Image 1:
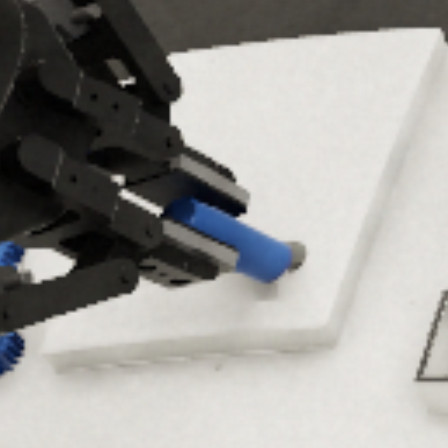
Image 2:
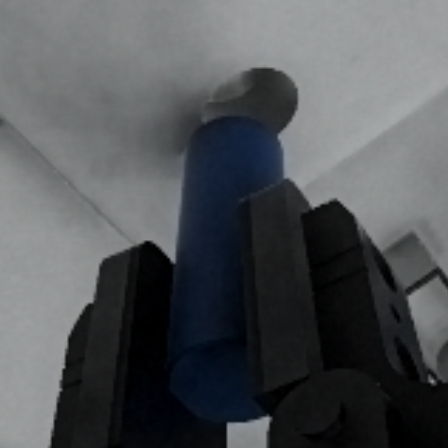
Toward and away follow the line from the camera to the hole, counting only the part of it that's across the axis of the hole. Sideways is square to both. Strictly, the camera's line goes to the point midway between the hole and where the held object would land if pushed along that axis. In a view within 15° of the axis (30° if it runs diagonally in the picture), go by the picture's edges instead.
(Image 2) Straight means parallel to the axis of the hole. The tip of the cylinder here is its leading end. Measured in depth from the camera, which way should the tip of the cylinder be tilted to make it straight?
Toward the camera
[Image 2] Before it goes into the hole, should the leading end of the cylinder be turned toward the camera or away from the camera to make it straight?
toward
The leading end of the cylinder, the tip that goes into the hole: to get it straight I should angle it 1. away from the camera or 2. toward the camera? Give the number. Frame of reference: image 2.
2
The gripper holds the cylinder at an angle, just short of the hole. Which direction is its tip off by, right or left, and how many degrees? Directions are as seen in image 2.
Right, 16 degrees
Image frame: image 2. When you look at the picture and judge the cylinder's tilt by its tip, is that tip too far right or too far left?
The tip is too far right.
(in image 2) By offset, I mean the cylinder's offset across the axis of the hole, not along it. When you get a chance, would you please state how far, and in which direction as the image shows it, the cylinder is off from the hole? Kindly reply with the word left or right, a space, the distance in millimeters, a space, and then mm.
left 6.1 mm
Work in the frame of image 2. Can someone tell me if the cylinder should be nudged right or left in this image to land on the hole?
It should be nudged right.
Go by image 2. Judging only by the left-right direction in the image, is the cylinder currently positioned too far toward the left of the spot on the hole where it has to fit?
Yes
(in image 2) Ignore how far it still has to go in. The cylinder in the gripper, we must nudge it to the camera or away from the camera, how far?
To the camera, 1.3 mm.
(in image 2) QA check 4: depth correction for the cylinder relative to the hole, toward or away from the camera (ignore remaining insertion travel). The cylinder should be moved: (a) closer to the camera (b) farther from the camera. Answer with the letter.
a
